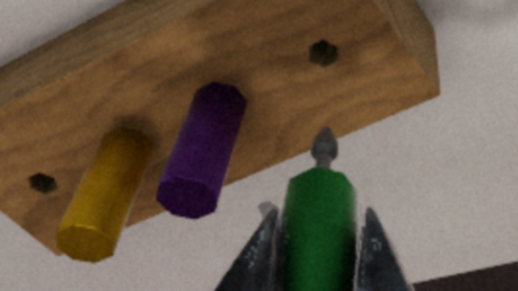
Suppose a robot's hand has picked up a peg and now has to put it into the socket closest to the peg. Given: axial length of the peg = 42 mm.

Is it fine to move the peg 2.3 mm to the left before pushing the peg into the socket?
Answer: No. Swing the peg's tail end 5.7° further from the camera, pivoting on its leading end. Then make that move, and guide it straight in.
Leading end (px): [326, 129]
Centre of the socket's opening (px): [323, 54]
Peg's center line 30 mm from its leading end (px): [314, 267]
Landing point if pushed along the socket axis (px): [334, 56]
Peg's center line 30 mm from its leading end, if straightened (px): [310, 281]
